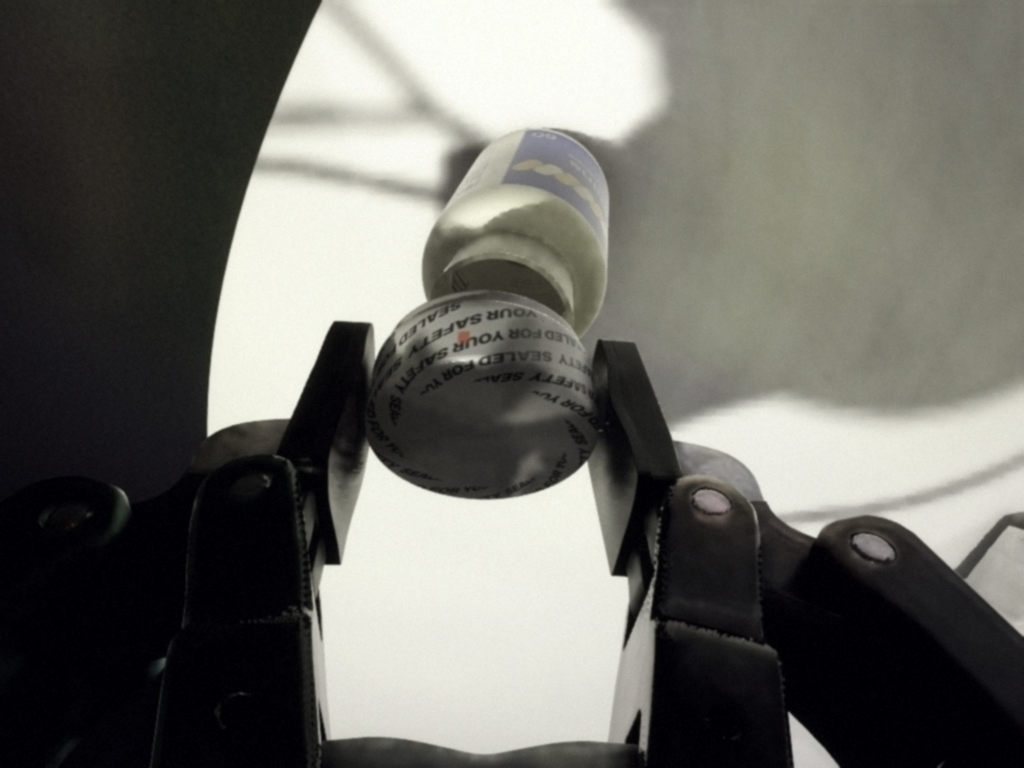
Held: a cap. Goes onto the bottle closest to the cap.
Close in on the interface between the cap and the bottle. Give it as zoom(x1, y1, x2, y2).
zoom(280, 60, 650, 430)
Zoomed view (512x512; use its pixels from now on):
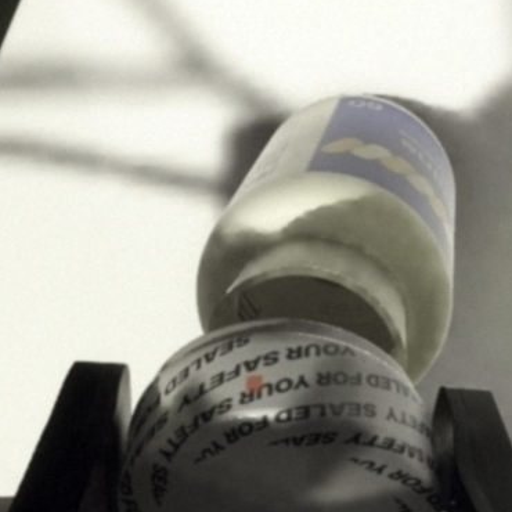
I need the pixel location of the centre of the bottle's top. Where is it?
(303, 363)
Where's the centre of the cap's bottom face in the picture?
(283, 422)
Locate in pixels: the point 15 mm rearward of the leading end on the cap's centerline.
(280, 510)
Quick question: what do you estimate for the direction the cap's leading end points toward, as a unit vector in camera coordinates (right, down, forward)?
[0.00, -0.75, 0.66]
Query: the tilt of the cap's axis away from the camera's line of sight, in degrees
47°
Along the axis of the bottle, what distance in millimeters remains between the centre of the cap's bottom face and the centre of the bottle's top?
23.7 mm
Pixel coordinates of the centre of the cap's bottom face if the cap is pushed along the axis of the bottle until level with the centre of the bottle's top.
(307, 341)
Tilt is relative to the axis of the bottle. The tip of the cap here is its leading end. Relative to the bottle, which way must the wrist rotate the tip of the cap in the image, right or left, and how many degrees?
Right, 11 degrees
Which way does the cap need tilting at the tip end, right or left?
Right
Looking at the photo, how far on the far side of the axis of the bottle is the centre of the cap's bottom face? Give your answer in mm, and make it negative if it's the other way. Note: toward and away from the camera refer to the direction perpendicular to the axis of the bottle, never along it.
-4.1
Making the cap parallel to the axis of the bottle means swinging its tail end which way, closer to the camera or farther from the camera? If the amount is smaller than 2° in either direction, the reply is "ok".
closer
